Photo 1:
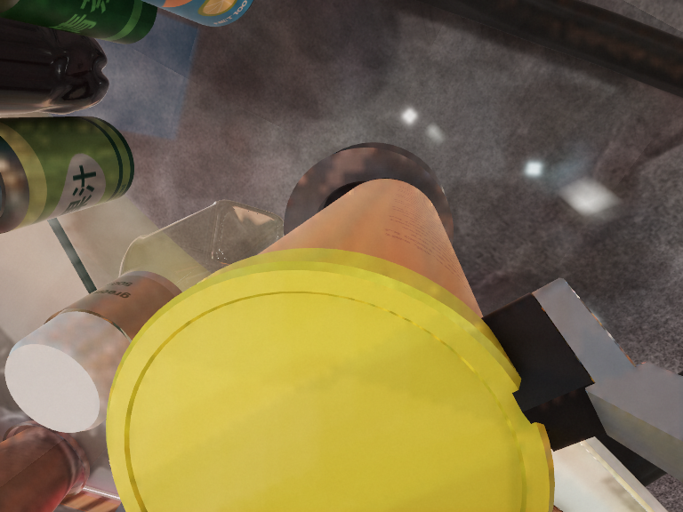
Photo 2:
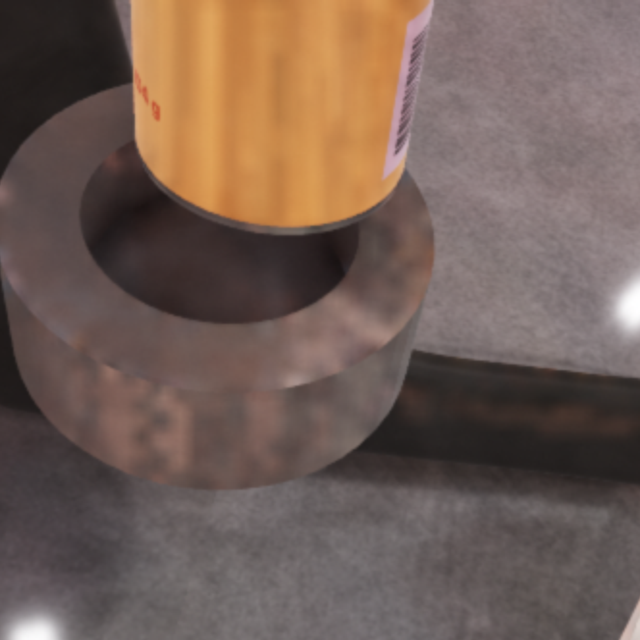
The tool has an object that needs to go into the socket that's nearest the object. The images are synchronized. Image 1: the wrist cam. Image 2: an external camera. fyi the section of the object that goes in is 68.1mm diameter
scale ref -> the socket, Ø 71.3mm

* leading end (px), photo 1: [384, 234]
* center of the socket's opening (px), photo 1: [365, 235]
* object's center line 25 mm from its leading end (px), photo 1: [382, 243]
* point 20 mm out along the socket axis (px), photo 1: [361, 244]
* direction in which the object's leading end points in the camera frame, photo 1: [0.16, -0.24, 0.96]
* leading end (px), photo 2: [272, 147]
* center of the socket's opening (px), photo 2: [223, 218]
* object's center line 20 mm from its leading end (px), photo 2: [277, 79]
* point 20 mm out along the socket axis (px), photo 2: [225, 160]
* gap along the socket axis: 17.3 mm
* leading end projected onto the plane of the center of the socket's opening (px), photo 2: [268, 196]
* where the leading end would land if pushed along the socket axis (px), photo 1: [386, 227]
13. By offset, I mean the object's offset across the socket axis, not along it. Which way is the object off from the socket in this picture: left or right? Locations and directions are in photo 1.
right
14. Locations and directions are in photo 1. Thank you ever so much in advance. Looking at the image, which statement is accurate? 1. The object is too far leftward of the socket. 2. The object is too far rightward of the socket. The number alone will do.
2
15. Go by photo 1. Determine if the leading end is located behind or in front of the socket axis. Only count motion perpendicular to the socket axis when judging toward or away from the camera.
in front
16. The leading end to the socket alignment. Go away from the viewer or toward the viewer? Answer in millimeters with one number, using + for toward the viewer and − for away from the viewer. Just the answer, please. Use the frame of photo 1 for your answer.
-9.8
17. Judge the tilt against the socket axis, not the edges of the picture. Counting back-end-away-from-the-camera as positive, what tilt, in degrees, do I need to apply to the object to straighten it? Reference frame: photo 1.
5 degrees
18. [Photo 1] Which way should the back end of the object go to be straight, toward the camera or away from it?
Away from the camera, by 5°.
